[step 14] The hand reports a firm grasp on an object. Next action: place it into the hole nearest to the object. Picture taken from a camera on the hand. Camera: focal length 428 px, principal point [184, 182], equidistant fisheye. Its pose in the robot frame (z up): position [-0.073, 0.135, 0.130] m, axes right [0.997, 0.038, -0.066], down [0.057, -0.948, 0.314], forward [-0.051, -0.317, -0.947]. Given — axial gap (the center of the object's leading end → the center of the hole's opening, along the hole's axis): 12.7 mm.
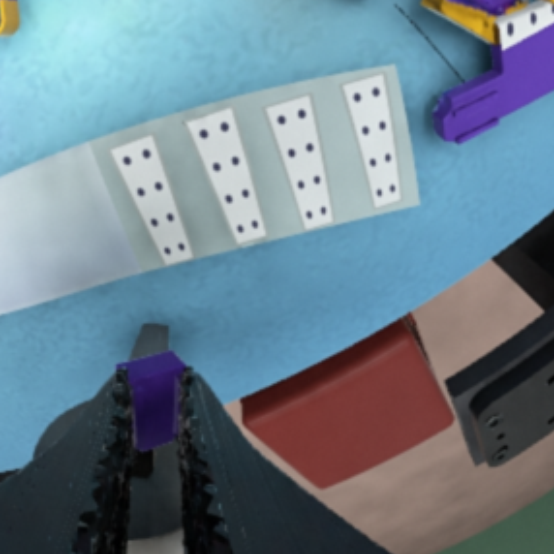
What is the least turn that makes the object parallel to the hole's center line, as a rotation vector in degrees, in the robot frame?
[5, 0, 0]

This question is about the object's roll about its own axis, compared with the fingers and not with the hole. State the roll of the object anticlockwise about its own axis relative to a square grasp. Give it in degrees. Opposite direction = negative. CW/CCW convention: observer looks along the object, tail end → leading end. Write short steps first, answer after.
Across its leading end, its midline runs from [132, 445] to [169, 433]
Square in the fingers, that would run from [130, 438] to [171, 439]
So it's rolled about 27° anticlockwise
=> 27

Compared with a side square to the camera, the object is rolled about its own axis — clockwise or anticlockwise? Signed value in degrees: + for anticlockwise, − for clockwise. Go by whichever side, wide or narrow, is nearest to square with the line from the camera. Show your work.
Across its leading end, its midline runs from [132, 445] to [169, 433]
Square to the camera, that would run from [130, 438] to [171, 439]
So it's rolled about 25° anticlockwise
=> 25

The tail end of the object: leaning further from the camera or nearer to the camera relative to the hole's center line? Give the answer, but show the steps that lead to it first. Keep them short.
Leading end at [151, 439]
20 mm back along its center line: [150, 378]
If it were straight, that would be at [150, 384]
The difference has a component of 6.0 px further from the camera
At about 3.22 px/mm, that's 6.0 / 3.22 = 1.9 mm
Its tail end leans asin(1.9 / 20) = 5° that way, so its leading end points nearer to the camera
=> further

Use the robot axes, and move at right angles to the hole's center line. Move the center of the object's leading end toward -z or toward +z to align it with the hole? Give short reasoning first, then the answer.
Move to the right ≈ -6.4 mm, along [0.98, 0.00, -0.18]
Move further from the camera ≈ 2.9 mm, along [-0.18, 0.00, -0.98]
z: -6.4 × -0.18 + 2.9 × -0.98 = -1.7 mm
=> -z

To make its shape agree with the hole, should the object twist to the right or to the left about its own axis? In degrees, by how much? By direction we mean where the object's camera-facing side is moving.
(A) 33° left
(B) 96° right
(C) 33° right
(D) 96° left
A

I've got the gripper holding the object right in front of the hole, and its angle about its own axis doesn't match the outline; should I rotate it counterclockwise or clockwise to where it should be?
Rotate it 33° clockwise.

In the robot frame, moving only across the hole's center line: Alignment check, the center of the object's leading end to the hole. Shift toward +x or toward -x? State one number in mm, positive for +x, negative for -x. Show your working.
Move to the right ≈ -6.4 mm, along [0.98, 0.00, -0.18]
Move further from the camera ≈ 2.9 mm, along [-0.18, 0.00, -0.98]
x: -6.4 × 0.98 + 2.9 × -0.18 = -6.8 mm
=> -6.8

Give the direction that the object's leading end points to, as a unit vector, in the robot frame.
[0.01, -1.00, 0.09]

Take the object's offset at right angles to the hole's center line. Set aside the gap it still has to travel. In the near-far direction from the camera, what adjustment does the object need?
Move it farther from the camera.

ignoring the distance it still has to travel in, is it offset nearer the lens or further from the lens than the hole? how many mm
nearer the lens, 2.9 mm

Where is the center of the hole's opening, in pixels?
[126, 458]

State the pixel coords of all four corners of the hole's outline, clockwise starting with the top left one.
[103, 439], [157, 446], [152, 479], [94, 471]

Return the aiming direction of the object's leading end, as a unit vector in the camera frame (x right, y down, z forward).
[-0.04, 0.97, 0.23]
